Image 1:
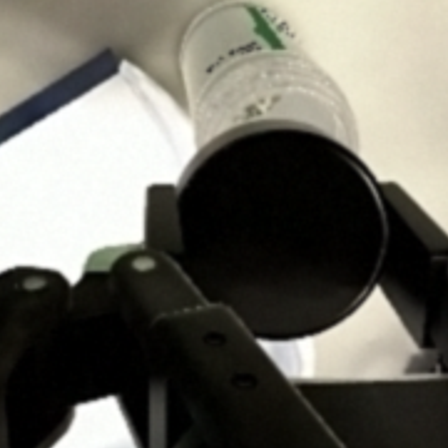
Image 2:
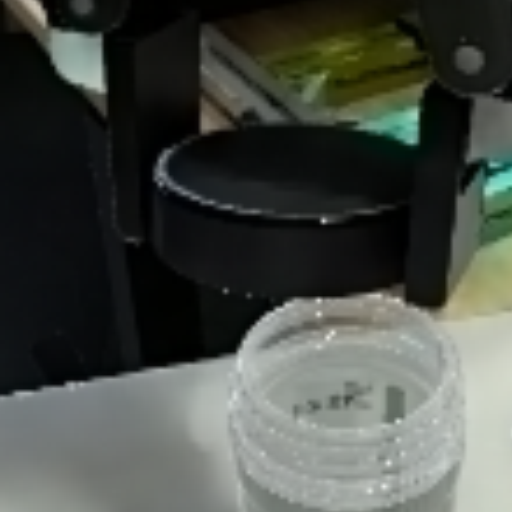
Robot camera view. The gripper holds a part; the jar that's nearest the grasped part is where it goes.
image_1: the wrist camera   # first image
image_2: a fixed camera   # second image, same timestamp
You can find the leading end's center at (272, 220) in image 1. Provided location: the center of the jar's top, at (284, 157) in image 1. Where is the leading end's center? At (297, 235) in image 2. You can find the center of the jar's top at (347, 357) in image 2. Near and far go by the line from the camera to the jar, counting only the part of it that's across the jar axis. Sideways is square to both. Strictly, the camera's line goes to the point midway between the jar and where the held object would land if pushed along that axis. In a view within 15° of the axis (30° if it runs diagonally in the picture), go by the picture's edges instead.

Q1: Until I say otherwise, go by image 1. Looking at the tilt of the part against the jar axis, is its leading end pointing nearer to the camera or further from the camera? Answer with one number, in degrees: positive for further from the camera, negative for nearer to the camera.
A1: 11
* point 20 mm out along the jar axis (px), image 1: (300, 191)
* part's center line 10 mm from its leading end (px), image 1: (279, 234)
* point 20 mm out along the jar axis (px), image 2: (348, 273)
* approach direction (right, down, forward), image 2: [-0.06, 0.76, 0.65]
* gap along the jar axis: 28 mm
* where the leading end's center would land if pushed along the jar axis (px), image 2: (300, 358)
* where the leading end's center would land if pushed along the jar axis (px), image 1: (254, 168)
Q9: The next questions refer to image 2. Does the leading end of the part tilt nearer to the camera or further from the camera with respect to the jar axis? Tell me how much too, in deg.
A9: nearer, 11°
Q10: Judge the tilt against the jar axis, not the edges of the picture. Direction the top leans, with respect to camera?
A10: Away from the camera.
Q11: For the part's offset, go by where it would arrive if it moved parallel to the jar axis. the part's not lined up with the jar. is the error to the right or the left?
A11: to the left
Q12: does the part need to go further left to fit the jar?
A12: no
